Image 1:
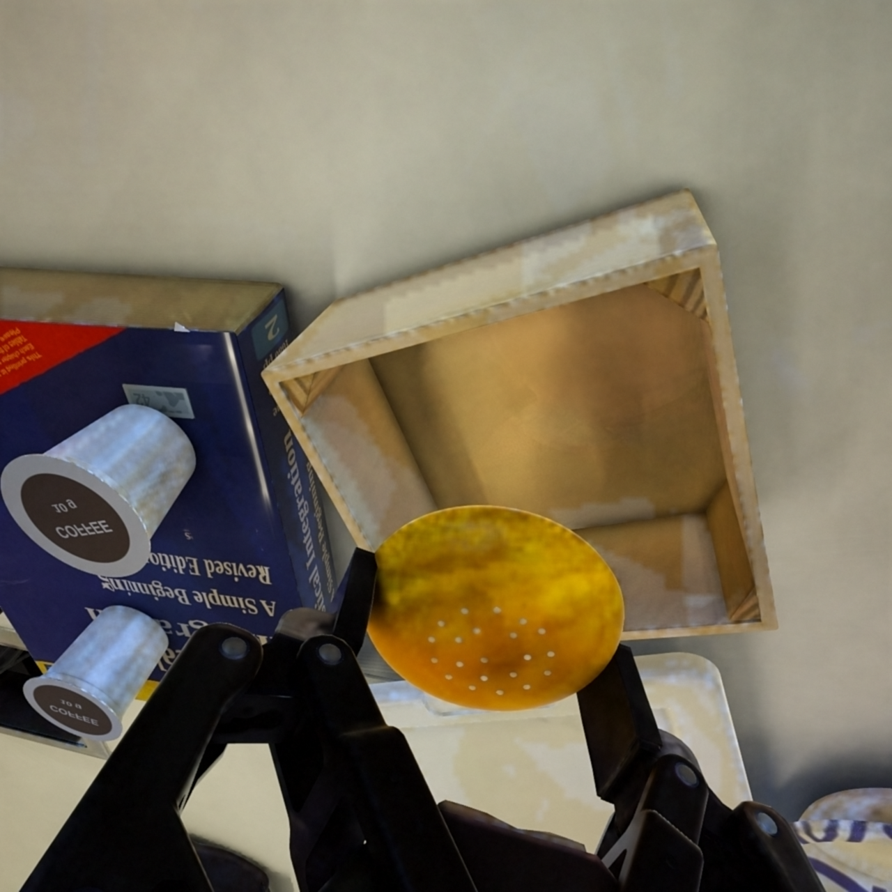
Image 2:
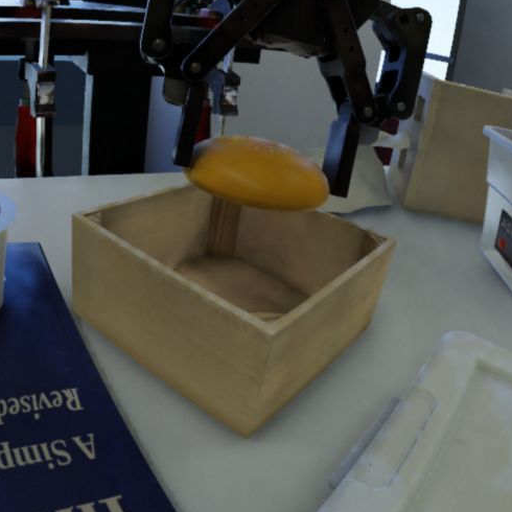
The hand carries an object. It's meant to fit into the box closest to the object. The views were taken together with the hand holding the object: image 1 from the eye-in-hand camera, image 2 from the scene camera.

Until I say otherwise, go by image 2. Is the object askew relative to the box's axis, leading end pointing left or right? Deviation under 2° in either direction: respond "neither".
Left

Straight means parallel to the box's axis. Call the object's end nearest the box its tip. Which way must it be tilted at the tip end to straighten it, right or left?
right

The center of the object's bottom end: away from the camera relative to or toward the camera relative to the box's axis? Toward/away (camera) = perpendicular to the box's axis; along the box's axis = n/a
Toward

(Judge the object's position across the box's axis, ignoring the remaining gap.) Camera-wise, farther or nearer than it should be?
Nearer

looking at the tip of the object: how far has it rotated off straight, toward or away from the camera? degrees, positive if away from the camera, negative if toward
-3°

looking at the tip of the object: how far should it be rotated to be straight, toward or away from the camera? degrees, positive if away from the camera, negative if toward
+3°
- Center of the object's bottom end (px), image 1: [490, 600]
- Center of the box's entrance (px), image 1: [526, 505]
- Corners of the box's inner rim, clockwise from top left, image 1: [278, 381], [700, 263], [762, 622], [425, 647]
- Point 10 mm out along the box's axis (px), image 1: [523, 525]
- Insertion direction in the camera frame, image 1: [0.22, -0.54, 0.81]
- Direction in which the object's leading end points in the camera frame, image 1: [0.14, -0.54, 0.83]
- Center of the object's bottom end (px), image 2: [254, 185]
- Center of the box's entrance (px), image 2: [243, 229]
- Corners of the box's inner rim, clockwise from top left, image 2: [82, 216], [227, 174], [388, 239], [271, 327]
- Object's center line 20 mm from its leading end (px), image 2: [262, 146]
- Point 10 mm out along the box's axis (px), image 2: [246, 213]
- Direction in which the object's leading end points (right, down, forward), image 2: [-0.20, 0.94, 0.28]
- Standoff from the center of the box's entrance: 31.1 mm
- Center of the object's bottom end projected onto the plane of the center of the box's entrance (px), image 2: [244, 241]
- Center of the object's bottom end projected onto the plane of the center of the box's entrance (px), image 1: [505, 530]

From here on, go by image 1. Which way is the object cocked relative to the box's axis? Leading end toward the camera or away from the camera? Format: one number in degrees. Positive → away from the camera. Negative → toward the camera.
1

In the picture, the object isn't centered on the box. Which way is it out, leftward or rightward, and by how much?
Leftward, 5.3 mm
